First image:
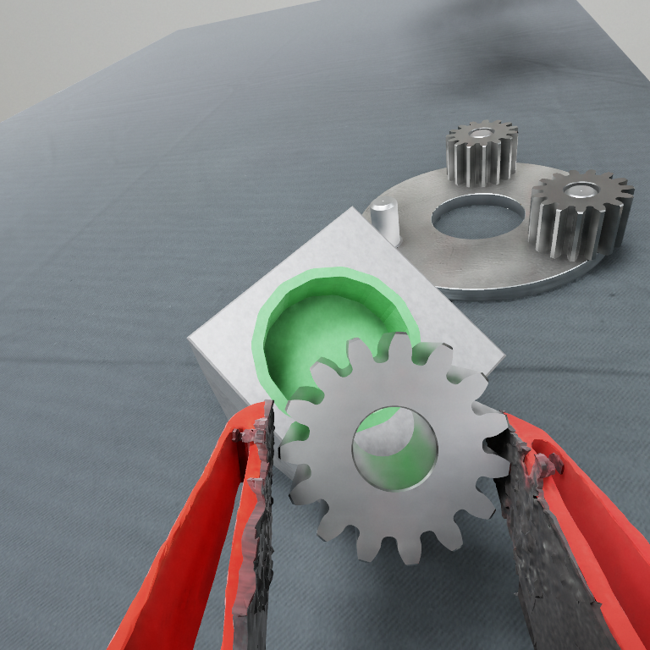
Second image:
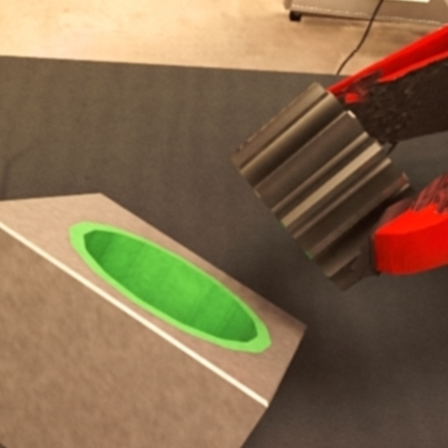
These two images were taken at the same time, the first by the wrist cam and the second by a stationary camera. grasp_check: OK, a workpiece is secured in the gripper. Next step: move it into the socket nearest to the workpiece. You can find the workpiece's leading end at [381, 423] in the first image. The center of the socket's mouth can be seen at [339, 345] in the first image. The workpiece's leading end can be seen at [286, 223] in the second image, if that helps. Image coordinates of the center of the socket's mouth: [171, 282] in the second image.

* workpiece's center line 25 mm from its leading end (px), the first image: [394, 448]
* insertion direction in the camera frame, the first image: [-0.14, 0.31, 0.94]
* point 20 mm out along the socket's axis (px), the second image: [217, 205]
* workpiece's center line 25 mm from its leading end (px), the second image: [371, 154]
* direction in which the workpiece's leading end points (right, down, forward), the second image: [-0.74, 0.63, 0.23]
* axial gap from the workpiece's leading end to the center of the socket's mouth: 21.6 mm
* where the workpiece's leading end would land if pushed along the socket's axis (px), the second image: [240, 298]
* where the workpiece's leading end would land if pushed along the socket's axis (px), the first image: [362, 432]
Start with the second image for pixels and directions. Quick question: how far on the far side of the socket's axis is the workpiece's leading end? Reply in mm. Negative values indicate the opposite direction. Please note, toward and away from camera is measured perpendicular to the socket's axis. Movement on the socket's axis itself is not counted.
+20.7
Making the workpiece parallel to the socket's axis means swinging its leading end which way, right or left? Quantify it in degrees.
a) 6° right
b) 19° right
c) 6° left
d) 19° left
b
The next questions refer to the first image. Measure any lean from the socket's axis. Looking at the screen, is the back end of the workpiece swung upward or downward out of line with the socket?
downward
